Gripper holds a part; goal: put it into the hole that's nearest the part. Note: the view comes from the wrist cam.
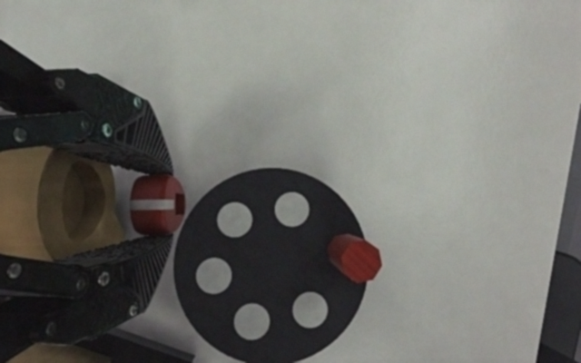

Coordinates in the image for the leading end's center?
x=143, y=204

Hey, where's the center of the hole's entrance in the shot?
x=84, y=201

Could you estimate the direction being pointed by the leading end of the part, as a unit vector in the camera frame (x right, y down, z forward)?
[-1.00, 0.02, 0.06]

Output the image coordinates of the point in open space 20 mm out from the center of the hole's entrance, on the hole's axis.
x=127, y=201

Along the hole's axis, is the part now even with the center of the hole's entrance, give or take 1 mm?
No

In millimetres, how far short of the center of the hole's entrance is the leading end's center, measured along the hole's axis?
18.2 mm

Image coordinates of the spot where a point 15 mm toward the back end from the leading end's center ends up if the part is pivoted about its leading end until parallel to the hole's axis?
x=170, y=205

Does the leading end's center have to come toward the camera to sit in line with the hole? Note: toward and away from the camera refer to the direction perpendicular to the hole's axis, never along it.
Yes

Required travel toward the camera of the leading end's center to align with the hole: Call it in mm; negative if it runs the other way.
+24.9

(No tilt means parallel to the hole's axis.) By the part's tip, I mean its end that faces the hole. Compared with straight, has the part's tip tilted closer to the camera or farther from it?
Farther from the camera.

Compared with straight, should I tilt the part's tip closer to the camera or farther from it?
Closer to the camera.

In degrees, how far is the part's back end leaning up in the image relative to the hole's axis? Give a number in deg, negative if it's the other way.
+1

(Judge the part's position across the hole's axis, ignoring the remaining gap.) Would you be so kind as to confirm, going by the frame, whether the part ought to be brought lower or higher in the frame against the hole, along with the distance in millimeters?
Higher, 2.0 mm

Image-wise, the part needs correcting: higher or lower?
Higher
